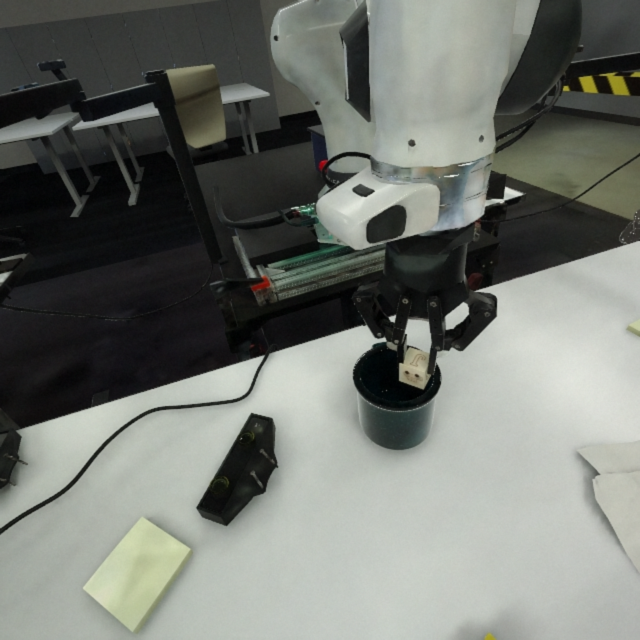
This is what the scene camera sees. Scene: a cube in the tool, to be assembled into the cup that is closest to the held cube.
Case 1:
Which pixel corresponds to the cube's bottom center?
(415, 376)
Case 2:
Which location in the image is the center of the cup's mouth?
(396, 372)
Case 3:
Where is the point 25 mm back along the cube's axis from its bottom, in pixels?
(416, 361)
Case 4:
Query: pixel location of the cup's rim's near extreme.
(394, 401)
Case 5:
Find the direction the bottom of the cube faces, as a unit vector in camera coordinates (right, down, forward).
[0.13, 0.77, 0.62]
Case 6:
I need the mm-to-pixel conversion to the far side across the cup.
0.6
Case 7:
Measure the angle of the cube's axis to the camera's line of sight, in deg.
42°
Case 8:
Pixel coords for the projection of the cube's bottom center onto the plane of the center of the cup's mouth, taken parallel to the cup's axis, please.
(415, 377)
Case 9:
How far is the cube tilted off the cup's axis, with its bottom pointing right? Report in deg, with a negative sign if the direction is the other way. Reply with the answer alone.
0
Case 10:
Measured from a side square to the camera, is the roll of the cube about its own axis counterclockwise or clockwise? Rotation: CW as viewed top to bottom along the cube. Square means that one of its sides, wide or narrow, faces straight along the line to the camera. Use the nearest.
Clockwise
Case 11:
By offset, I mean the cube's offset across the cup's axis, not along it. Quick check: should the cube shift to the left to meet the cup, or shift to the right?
It should shift to the left.
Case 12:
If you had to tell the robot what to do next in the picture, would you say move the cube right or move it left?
I'd say move it left.
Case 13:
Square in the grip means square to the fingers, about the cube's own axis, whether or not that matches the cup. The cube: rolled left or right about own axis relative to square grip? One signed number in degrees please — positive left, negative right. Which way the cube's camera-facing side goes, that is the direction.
+13
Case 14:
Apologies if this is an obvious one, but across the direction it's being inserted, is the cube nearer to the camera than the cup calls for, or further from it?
nearer
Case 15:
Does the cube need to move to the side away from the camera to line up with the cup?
Yes
